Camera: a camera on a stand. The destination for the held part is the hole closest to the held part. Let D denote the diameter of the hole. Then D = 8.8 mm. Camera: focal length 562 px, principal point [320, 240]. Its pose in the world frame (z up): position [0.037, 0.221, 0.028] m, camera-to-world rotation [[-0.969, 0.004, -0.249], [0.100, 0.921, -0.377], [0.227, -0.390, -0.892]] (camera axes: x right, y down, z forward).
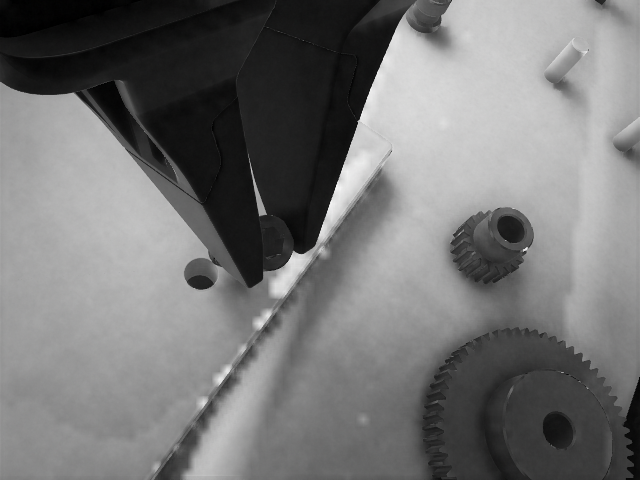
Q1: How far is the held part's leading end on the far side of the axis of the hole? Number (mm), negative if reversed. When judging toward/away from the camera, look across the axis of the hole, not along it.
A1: 5

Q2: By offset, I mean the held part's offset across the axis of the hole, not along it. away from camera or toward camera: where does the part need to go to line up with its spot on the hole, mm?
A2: toward camera, 5 mm

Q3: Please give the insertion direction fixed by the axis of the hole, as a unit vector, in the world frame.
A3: [0.00, 0.00, -1.00]

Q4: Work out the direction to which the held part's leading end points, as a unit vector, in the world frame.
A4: [0.30, -0.28, -0.91]

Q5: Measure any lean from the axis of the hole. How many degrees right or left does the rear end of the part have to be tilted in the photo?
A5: 20° left.

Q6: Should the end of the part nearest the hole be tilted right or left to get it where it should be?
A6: right

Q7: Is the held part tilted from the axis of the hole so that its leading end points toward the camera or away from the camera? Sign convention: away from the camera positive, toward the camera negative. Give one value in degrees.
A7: 14

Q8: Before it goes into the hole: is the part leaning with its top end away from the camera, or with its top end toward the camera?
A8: toward
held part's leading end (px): [222, 252]
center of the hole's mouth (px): [201, 273]
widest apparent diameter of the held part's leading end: 31 px
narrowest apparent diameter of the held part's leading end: 28 px
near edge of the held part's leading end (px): [219, 266]
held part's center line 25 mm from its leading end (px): [263, 243]
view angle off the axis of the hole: 20°
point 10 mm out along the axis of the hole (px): [202, 260]
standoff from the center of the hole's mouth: 6 mm
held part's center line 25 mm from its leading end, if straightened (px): [230, 211]
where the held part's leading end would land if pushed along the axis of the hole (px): [221, 260]
